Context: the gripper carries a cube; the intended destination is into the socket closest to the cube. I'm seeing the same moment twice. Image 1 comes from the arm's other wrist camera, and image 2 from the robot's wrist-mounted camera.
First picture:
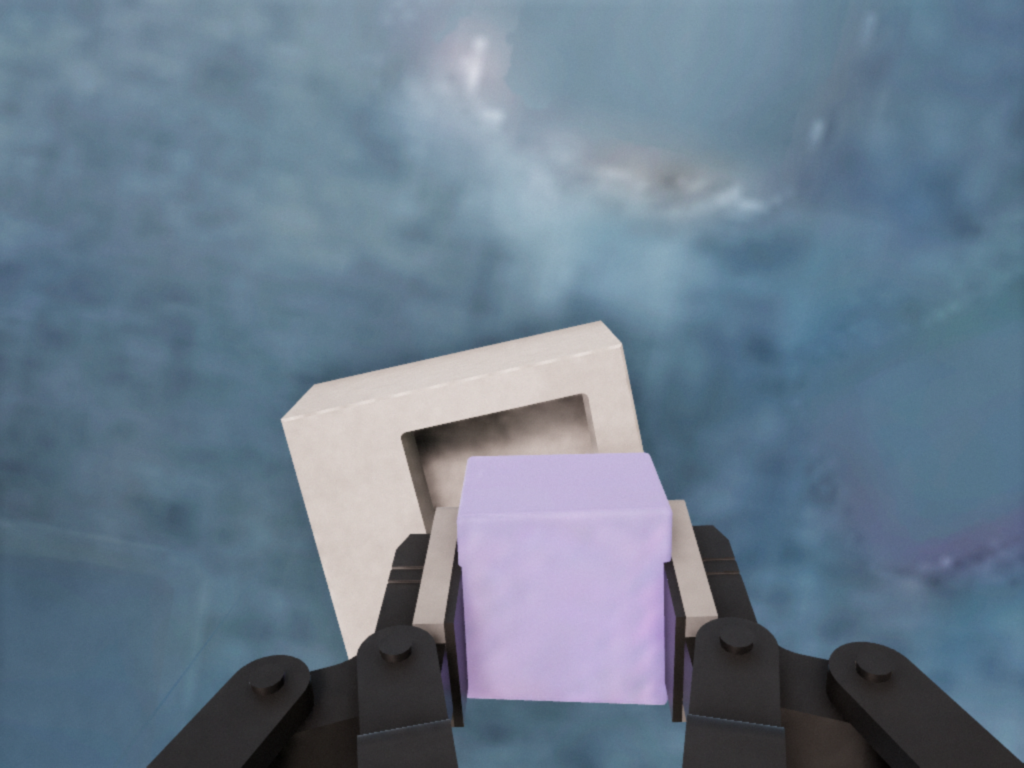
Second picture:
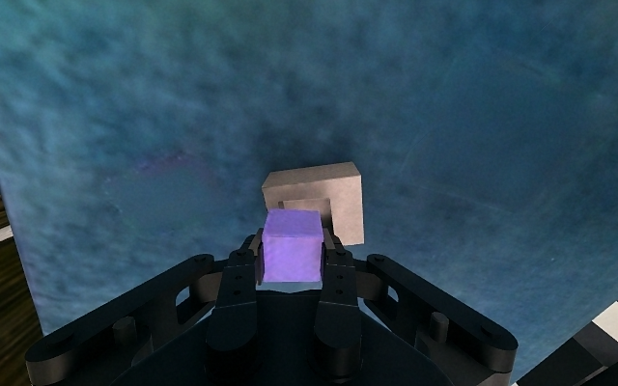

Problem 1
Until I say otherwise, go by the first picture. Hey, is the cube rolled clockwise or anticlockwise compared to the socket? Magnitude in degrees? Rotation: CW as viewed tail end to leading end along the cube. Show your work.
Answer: Across its leading end, its midline runs from (471,536) to (650,533)
Matched to the socket, that would run from (473,551) to (648,517)
So it's rolled about 10° clockwise
Answer: 10° clockwise

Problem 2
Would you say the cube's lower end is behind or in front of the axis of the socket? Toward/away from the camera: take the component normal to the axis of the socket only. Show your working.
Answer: The first picture: leading end at (560,535), socket at (513,499)
The second picture: leading end at (293,229), socket at (306,220)
Let g be the gap along the axis, d the offset away from the first picture's camera, and s the offset to the right in the first picture
s ≈ 9.2 mm
In the first picture it looks 8.3 mm out along the axis: 0.33 g + 0.94 d - 0.06 s = 8.3
In the second picture it looks 6.9 mm out along the axis: 0.52 g - 0.85 d + 0.1 s = 6.9
Solving: g = 17.1 mm, d = 3.4 mm
Answer: behind

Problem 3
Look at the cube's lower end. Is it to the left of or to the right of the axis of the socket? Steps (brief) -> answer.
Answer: Leading end at (560,535), socket at (513,499)
Gap along the axis ≈ 17.3 mm
Pushed straight in, it lands at (554,507)
Its miss has a component of 39.8 px to the right
Scale that way ≈ 4.32 px/mm
Offset = 39.8 / 4.32 = 9.2 mm
Answer: right

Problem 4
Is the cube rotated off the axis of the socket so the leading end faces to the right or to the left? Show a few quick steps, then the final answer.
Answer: Leading end at (560,535)
30 mm back along its center line: (562,596)
If it were straight, that would be at (573,596)
The difference has a component of 10.4 px to the left
At about 5.56 px/mm, that's 10.4 / 5.56 = 1.9 mm
Its tail end leans asin(1.9 / 30) = 4° that way, so its leading end points to the right
Answer: right

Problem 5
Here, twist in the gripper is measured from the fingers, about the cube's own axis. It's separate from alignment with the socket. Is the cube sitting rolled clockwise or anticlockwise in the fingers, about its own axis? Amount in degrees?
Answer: 0°
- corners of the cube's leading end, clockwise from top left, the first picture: (467,455), (649,450), (650,611), (475,614)
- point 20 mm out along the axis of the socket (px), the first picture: (515,530)
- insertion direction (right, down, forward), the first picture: [-0.02, -0.20, 0.98]
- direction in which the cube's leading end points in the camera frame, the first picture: [0.04, -0.20, 0.98]
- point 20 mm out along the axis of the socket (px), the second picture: (306,234)
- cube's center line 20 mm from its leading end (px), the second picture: (293,245)
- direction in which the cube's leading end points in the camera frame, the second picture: [-0.04, -0.40, 0.91]
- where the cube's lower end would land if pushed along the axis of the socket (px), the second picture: (295,217)

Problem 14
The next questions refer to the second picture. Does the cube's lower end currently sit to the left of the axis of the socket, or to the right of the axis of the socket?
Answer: left

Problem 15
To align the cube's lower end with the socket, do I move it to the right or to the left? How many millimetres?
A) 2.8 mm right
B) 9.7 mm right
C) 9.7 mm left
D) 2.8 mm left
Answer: B
